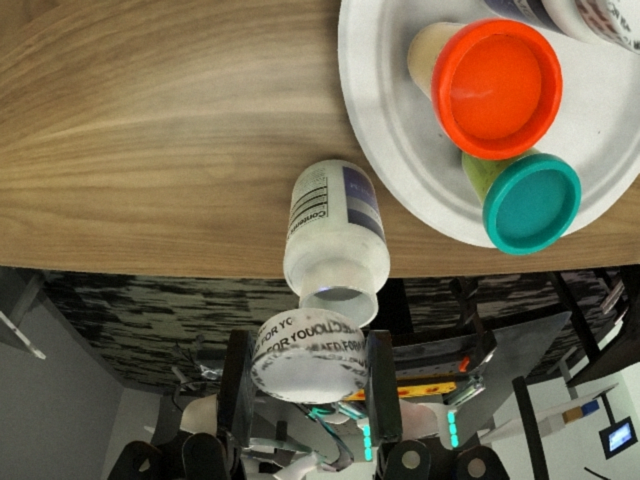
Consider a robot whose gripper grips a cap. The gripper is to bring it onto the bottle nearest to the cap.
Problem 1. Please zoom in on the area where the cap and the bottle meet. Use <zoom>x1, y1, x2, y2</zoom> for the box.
<zoom>160, 160, 400, 400</zoom>
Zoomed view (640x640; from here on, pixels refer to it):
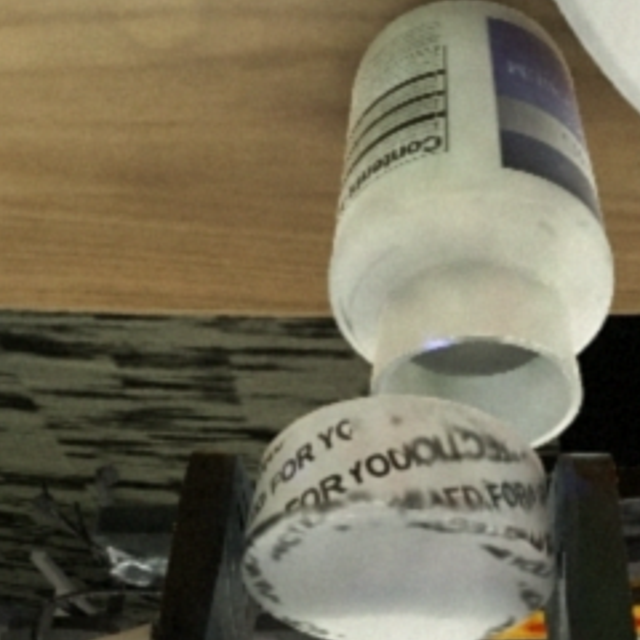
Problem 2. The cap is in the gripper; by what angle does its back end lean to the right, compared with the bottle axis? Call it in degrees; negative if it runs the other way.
-1
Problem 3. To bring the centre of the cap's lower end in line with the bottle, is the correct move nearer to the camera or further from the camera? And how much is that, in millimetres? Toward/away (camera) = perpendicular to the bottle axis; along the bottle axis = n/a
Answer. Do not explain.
nearer, 0.5 mm
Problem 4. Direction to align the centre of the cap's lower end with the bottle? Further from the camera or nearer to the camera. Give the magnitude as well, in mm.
nearer, 0.5 mm
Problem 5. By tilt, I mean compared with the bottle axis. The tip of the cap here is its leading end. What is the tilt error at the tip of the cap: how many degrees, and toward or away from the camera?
5° away from the camera
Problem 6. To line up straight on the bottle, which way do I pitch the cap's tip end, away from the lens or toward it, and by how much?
Toward the lens, 5°
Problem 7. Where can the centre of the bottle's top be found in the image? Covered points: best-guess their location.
(475, 404)
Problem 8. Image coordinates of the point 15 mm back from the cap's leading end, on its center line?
(397, 575)
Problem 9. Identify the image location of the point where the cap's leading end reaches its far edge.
(406, 550)
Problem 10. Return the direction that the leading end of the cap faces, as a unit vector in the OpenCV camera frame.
[0.02, -0.59, 0.80]
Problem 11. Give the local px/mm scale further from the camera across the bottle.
4.0
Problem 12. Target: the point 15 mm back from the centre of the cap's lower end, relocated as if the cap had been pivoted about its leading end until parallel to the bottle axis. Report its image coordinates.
(399, 580)
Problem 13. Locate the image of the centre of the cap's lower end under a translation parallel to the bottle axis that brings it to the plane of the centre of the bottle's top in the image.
(404, 406)
